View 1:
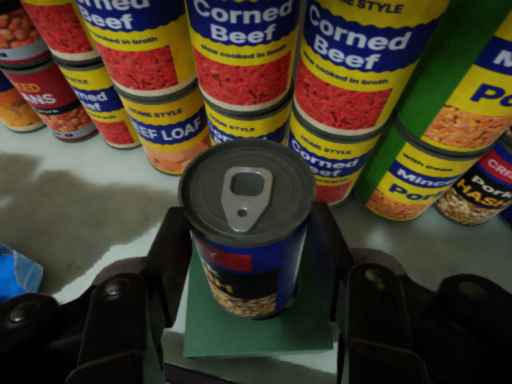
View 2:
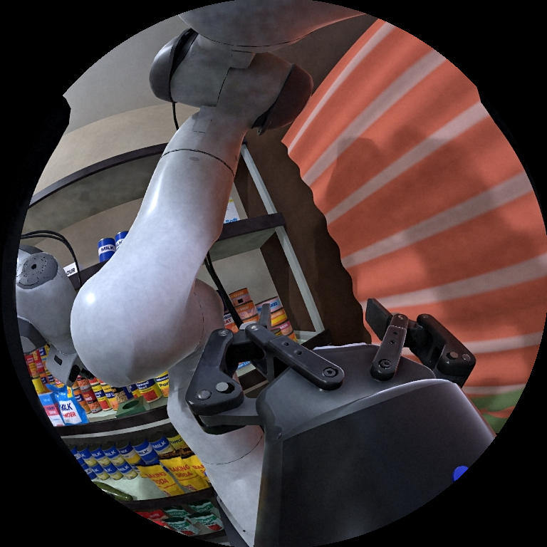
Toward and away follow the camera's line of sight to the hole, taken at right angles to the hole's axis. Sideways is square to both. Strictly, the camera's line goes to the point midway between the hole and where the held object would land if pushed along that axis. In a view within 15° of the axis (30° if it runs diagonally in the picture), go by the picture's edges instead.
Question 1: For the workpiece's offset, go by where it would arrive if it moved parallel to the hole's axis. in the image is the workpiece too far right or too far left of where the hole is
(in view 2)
too far left
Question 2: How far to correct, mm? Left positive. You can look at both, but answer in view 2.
-4.9 mm
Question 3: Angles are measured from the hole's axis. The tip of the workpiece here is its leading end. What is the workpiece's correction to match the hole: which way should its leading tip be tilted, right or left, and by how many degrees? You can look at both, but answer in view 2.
Right, 2 degrees
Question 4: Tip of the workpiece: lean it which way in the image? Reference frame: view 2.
Right
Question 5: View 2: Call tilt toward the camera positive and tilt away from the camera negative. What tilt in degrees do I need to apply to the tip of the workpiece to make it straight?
-7°
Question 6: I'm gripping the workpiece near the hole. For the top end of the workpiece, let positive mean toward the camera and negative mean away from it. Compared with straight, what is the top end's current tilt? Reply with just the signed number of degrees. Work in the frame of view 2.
-7
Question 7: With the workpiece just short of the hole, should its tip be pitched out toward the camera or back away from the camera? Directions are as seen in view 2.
Back away from the camera
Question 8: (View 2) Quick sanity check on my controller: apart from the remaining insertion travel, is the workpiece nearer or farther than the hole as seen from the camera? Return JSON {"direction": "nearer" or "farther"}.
{"direction": "nearer"}
